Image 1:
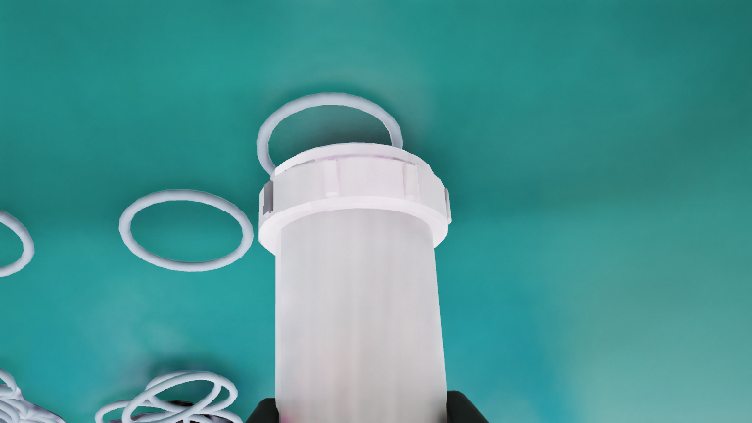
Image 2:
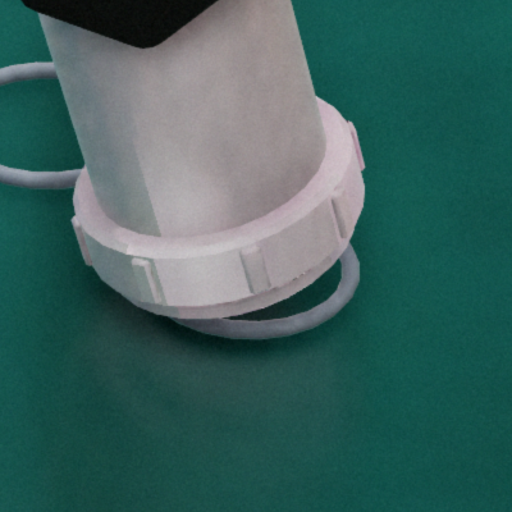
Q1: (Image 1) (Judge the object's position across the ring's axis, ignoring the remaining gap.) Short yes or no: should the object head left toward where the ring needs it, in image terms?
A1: Yes
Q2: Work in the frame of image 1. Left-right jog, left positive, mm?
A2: 3.3 mm
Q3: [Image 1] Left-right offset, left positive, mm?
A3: -3.3 mm
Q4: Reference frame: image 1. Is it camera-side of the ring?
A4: No.
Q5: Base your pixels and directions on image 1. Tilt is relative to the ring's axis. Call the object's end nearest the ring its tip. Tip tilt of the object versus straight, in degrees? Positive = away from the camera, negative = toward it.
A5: -15°
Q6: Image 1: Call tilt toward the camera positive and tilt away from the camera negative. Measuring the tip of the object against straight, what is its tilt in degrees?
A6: +15°
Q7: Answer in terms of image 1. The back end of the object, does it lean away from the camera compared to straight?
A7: Yes
